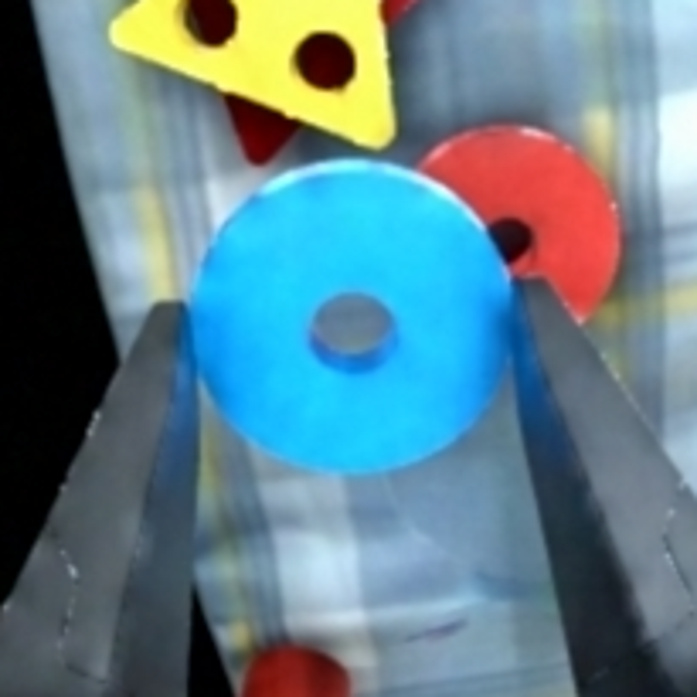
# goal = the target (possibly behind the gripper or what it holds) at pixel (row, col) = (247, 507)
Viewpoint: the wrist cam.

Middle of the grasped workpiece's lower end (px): [351, 312]
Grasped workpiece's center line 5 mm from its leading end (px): [352, 326]
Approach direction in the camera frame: [0.01, -0.28, 0.96]
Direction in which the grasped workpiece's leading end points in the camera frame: [-0.05, -0.28, 0.96]
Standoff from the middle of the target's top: 42.6 mm
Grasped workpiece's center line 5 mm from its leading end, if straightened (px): [350, 326]
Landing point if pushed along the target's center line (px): [360, 230]
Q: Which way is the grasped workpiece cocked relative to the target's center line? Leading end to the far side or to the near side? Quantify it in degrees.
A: 0.9 degrees to the near side
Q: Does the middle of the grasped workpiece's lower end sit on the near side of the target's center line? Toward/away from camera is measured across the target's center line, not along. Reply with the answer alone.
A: Yes
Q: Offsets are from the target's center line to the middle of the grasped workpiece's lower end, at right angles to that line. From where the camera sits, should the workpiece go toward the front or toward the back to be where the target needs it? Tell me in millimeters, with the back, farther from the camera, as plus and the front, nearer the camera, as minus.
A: +8.5 mm
